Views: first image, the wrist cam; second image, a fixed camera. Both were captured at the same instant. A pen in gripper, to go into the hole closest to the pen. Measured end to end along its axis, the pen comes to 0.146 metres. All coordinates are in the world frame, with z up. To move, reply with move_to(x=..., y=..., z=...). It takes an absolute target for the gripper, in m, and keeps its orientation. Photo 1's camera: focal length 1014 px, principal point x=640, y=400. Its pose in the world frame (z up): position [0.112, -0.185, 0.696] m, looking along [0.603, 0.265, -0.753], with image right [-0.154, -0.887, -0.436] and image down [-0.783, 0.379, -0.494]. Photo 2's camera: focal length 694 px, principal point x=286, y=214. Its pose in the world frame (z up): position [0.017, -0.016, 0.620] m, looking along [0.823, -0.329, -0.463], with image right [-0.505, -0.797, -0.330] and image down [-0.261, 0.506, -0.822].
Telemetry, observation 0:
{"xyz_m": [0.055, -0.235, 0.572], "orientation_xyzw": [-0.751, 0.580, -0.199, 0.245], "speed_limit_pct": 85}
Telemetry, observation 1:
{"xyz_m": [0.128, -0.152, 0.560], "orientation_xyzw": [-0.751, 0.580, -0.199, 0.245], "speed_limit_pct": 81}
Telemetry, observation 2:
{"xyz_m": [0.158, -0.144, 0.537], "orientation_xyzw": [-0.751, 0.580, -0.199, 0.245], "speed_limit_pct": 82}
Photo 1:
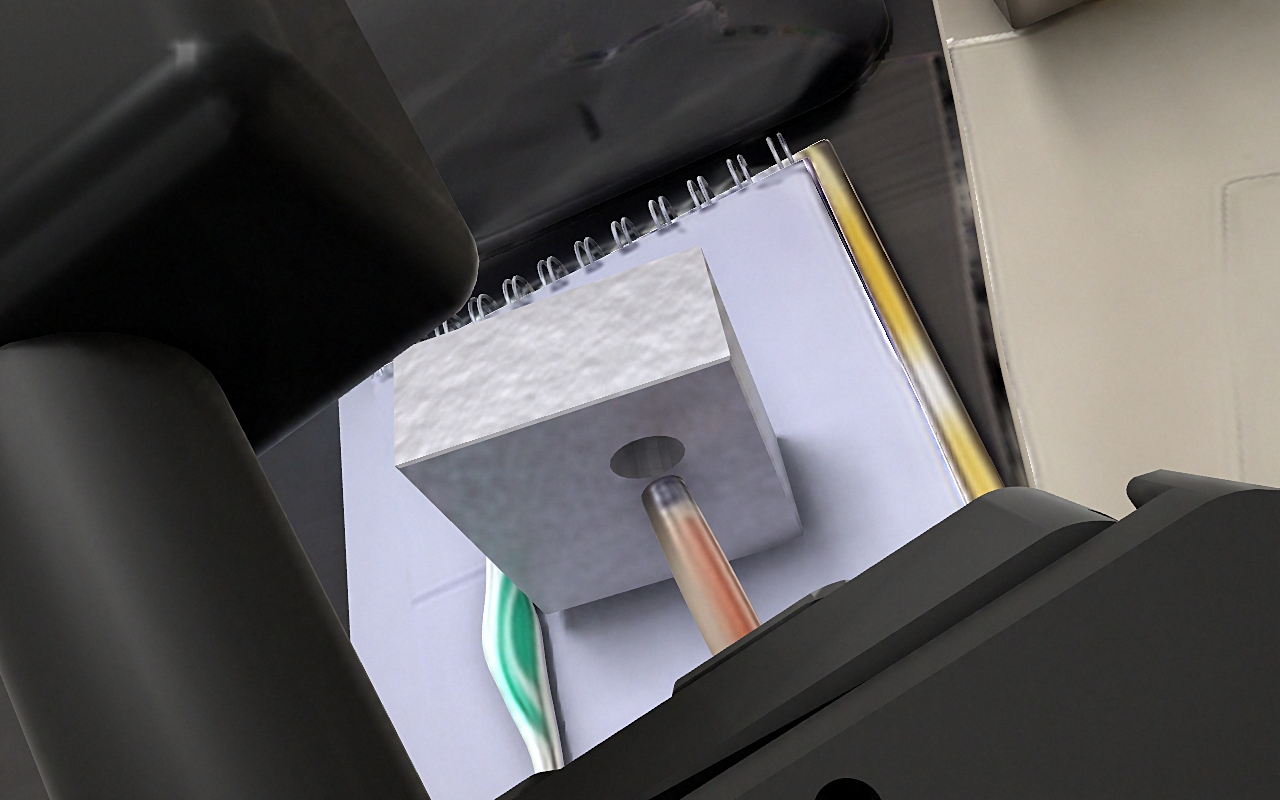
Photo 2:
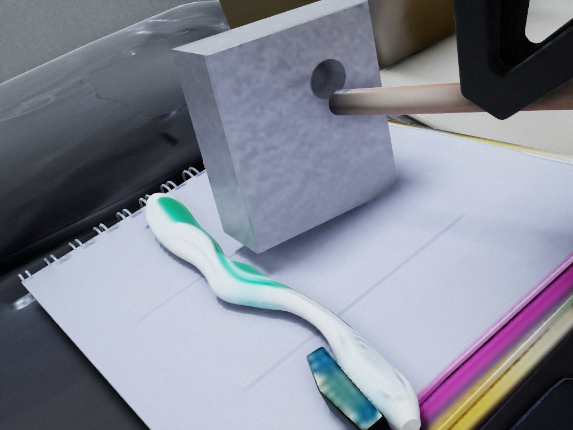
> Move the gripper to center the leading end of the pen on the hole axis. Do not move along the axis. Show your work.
Now at [0.158, -0.144, 0.537]
Move by [0.000, -0.001, 0.008]
x: 0.158 + 0.000 = 0.158
y: -0.144 - 0.001 = -0.145
z: 0.537 + 0.008 = 0.545
Final answer: move_to(x=0.158, y=-0.145, z=0.545)
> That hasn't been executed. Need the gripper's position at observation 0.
[0.055, -0.235, 0.572]
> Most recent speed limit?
82%
